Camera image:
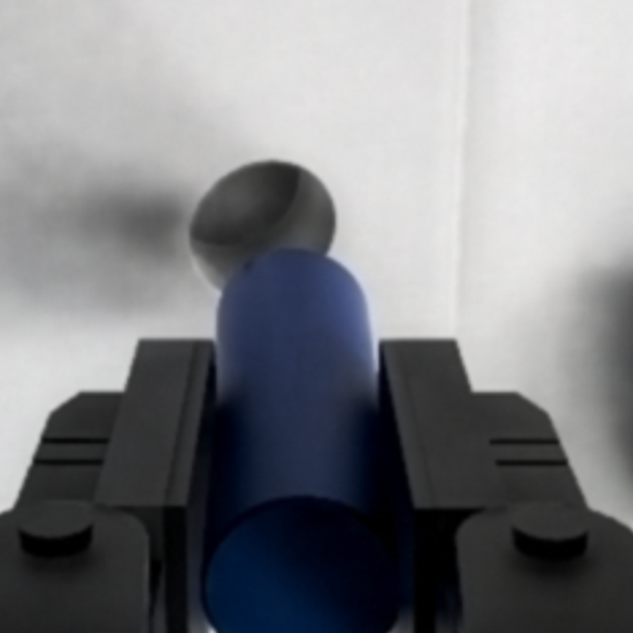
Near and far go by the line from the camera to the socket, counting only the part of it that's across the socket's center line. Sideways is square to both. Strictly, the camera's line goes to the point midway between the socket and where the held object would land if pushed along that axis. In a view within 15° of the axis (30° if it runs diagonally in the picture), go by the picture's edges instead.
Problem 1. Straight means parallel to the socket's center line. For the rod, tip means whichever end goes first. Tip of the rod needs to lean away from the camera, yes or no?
No
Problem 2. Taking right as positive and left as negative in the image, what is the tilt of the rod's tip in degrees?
12°
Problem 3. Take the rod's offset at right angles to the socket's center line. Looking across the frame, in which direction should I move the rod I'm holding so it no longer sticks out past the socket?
To the right.
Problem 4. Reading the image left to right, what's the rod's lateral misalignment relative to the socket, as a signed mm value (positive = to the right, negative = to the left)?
-2 mm
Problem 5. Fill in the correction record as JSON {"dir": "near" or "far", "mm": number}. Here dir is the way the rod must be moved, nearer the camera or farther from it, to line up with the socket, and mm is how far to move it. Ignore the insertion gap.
{"dir": "near", "mm": 4}
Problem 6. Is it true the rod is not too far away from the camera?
No
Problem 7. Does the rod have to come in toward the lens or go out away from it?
in
